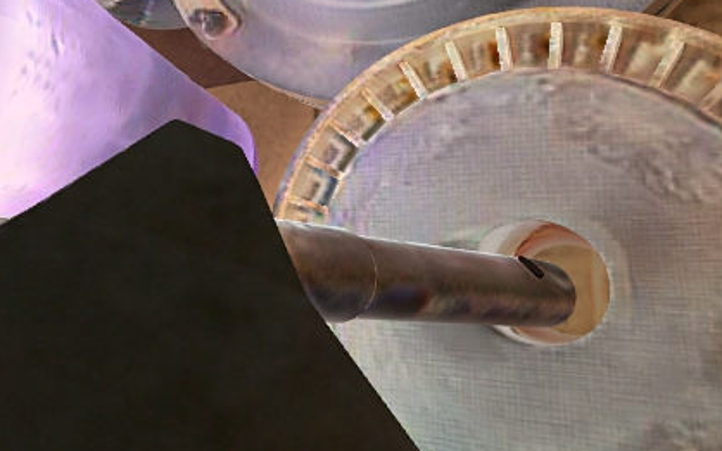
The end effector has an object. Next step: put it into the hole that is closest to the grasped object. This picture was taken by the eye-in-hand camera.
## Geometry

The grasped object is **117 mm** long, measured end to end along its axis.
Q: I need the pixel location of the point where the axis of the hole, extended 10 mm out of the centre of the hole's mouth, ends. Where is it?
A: (529, 280)

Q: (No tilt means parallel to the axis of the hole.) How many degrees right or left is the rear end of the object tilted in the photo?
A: 19.2° left.

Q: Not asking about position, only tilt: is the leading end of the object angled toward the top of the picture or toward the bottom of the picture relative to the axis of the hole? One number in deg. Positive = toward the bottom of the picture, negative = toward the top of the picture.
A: 2.0

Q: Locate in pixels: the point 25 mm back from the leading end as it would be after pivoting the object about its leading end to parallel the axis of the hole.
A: (525, 291)

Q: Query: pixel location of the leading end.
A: (541, 293)

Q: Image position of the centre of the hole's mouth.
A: (535, 281)

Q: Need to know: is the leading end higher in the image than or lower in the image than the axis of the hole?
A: lower

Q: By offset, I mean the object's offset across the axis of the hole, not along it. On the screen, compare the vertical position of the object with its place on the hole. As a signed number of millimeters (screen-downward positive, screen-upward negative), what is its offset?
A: +3 mm

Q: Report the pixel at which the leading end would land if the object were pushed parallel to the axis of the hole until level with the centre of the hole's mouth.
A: (544, 294)

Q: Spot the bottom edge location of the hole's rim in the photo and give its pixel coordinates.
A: (545, 346)

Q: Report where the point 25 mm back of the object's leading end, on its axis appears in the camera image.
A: (478, 287)

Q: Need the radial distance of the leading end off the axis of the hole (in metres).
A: 0.003
